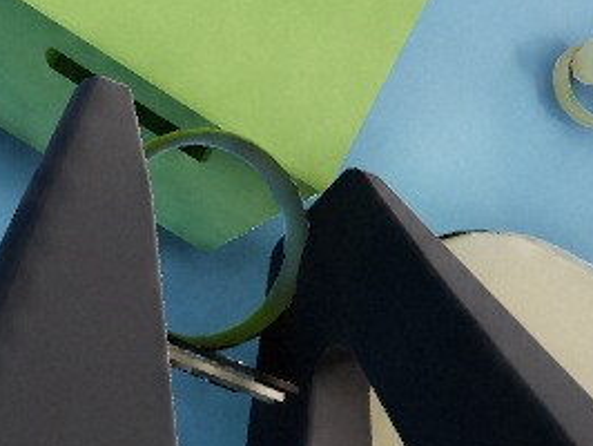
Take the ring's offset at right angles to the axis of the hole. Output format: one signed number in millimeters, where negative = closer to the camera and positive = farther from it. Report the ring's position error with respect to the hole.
-13

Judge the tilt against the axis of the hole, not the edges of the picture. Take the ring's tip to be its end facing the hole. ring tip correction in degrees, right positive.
8

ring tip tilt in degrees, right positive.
-8

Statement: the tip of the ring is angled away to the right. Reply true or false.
false

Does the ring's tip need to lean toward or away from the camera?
It needs to lean away from the camera.

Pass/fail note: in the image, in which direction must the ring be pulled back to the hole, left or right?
Left

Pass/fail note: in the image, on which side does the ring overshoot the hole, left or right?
Right

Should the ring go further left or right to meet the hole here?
left
